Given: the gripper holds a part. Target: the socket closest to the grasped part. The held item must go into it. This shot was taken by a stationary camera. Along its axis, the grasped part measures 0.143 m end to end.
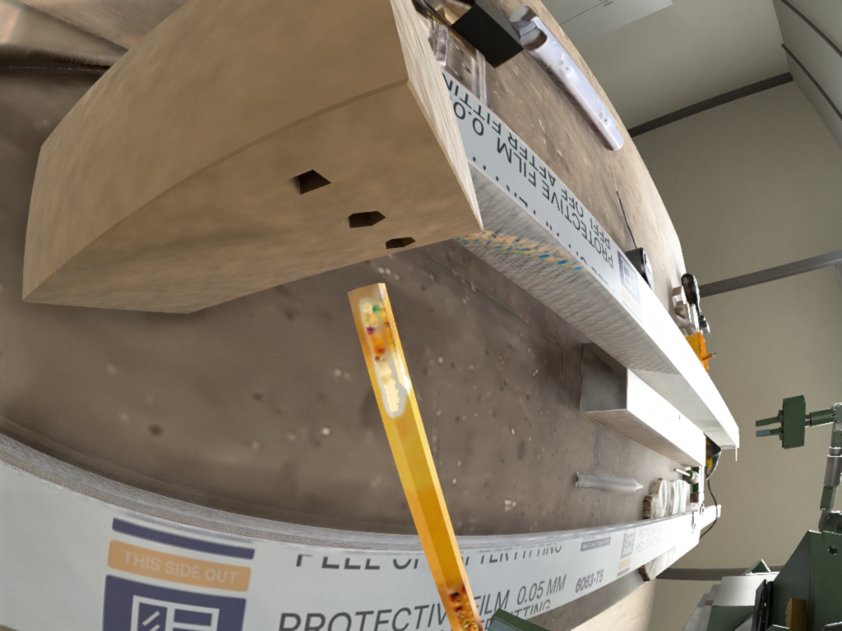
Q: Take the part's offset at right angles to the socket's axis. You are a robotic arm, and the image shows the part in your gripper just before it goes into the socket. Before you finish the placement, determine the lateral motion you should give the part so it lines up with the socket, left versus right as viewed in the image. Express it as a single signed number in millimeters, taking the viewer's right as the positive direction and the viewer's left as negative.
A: +1.6 mm

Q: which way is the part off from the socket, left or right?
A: left

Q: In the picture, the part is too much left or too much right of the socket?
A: Too much left

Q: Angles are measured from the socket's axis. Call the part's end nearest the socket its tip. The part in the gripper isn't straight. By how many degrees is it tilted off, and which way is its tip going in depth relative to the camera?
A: 5°, tip toward the camera

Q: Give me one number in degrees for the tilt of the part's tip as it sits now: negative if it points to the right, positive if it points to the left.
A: +5°

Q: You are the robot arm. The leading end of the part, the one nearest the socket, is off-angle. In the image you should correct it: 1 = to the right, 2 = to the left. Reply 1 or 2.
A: 1
